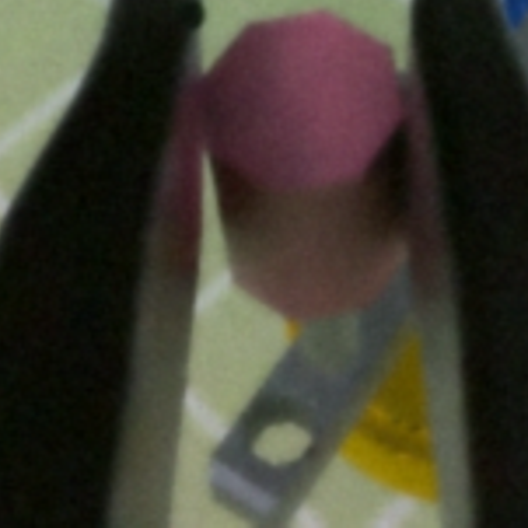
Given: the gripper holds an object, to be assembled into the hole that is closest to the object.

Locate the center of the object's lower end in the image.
[332, 365]

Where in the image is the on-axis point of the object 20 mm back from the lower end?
[320, 267]

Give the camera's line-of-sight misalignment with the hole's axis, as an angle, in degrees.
22.2

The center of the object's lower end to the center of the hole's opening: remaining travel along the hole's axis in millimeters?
24.2 mm

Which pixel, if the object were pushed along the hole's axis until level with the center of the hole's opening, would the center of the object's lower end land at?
[341, 465]

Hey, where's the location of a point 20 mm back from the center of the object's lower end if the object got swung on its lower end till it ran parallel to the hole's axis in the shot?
[322, 267]

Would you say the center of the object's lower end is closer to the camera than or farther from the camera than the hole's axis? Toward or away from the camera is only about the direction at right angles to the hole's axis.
closer

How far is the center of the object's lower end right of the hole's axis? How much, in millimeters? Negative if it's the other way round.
5.7

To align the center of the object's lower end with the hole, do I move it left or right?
left

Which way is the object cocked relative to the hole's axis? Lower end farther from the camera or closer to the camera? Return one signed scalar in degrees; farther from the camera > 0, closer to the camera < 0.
-0.2

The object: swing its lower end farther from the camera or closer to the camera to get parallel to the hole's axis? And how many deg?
0.2° farther
